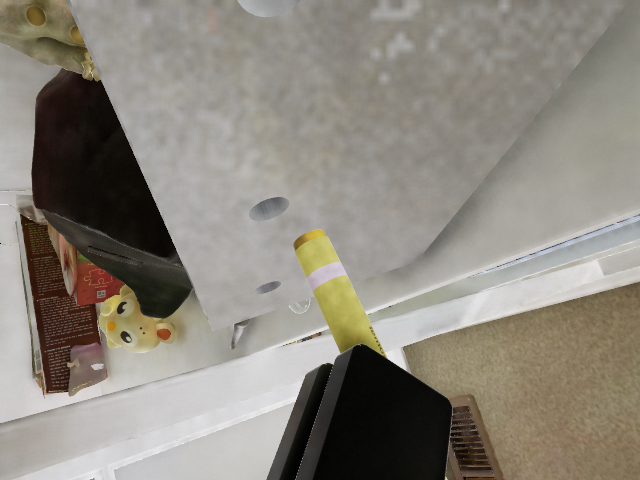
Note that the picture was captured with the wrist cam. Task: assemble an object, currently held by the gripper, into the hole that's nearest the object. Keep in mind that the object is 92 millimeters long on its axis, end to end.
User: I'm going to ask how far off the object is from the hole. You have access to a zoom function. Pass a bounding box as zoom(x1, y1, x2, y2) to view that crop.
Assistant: zoom(170, 130, 430, 390)
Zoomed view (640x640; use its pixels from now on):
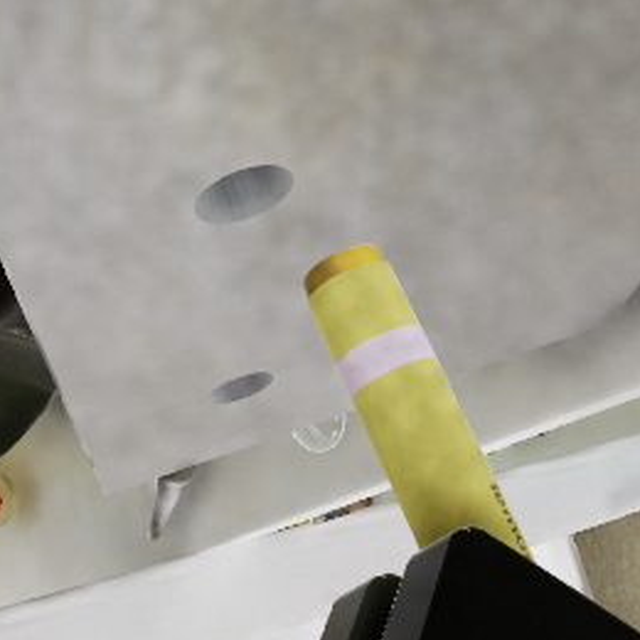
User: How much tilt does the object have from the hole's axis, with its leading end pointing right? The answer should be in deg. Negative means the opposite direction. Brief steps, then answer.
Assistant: Leading end at [339, 265]
20 mm back along its center line: [440, 477]
If it were straight, that would be at [428, 481]
The difference has a component of 12.9 px right
At about 12.54 px/mm, that's 12.9 / 12.54 = 1.0 mm
Its back end leans asin(1.0 / 20) = 3° that way, so its leading end points left
=> -3
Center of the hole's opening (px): [244, 195]
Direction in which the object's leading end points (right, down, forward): [-0.41, -0.85, 0.32]
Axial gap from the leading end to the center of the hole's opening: 9.5 mm
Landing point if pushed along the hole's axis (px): [301, 172]
